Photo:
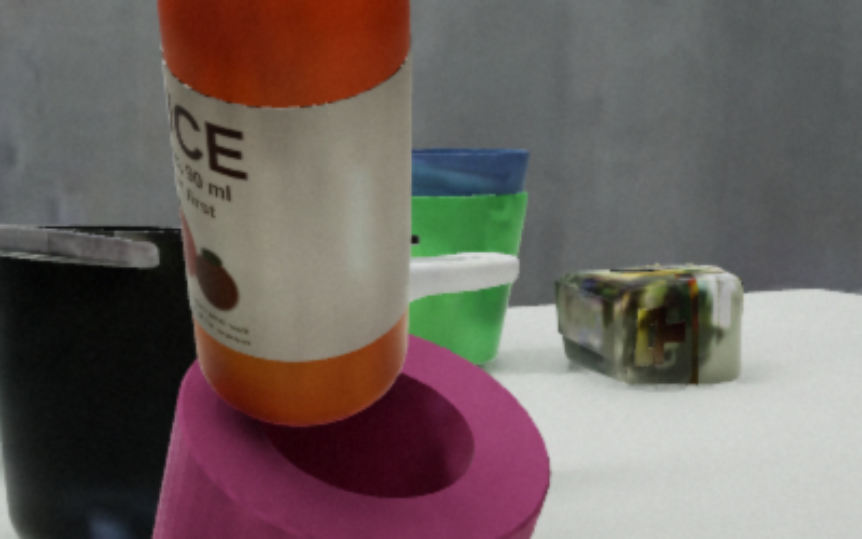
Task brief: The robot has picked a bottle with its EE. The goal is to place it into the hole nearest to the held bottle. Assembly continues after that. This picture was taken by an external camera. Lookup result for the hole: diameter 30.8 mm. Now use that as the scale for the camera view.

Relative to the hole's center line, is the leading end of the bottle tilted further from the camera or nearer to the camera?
Further
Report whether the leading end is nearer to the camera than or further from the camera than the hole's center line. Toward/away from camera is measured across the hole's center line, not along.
Further
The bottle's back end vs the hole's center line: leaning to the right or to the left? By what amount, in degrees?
12.2 degrees left
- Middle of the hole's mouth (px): (368, 425)
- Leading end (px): (304, 373)
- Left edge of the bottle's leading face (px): (217, 364)
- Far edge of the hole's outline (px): (381, 366)
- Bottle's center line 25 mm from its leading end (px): (296, 227)
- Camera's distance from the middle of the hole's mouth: 21.8 cm
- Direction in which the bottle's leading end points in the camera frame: [0.01, 0.73, 0.69]
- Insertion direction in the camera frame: [-0.22, 0.78, 0.59]
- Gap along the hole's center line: 3.8 mm
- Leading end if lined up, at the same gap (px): (374, 404)
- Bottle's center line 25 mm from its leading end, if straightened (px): (341, 219)
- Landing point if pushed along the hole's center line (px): (298, 394)
